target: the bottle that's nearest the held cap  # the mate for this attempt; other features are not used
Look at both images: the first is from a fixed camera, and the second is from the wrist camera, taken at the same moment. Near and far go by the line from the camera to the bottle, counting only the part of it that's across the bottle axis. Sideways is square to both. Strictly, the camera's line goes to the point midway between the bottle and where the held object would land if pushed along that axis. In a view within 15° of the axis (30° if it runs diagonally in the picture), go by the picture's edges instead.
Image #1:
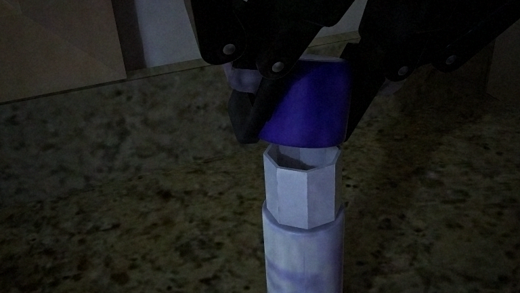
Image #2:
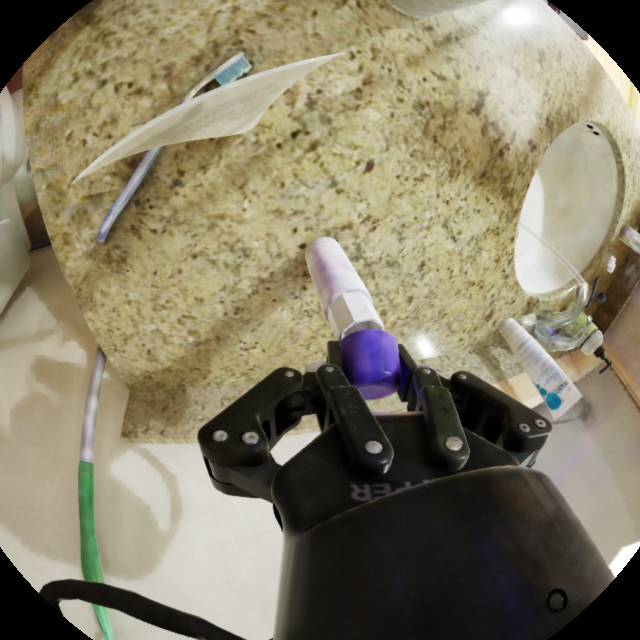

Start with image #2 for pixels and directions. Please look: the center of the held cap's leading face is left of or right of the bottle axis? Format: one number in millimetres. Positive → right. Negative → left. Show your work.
Leading end at [367, 344], bottle at [361, 337]
Gap along the axis ≈ 6.4 mm
Pushed straight on, it lands at [364, 336]
Its miss has a component of 2.3 px right
Scale that way ≈ 1.6 px/mm
Offset = 2.3 / 1.6 = 1.4 mm
So: +1.4
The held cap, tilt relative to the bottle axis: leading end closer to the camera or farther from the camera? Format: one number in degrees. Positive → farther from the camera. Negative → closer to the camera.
-6
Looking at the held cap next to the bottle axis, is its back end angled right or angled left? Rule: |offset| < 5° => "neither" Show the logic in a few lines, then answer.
Leading end at [367, 344]
30 mm back along its center line: [370, 390]
If it were straight, that would be at [385, 383]
The difference has a component of 16.0 px left
At about 1.82 px/mm, that's 16.0 / 1.82 = 8.8 mm
Its back end leans asin(8.8 / 30) = 17° that way, so its leading end points right
So: left
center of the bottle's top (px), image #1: [302, 150]
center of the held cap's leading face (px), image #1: [298, 137]
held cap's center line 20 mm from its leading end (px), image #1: [302, 86]
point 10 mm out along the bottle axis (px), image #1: [302, 128]
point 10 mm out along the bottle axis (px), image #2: [366, 348]
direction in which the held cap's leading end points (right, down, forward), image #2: [0.02, -0.81, 0.58]
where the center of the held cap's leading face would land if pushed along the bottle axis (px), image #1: [298, 151]
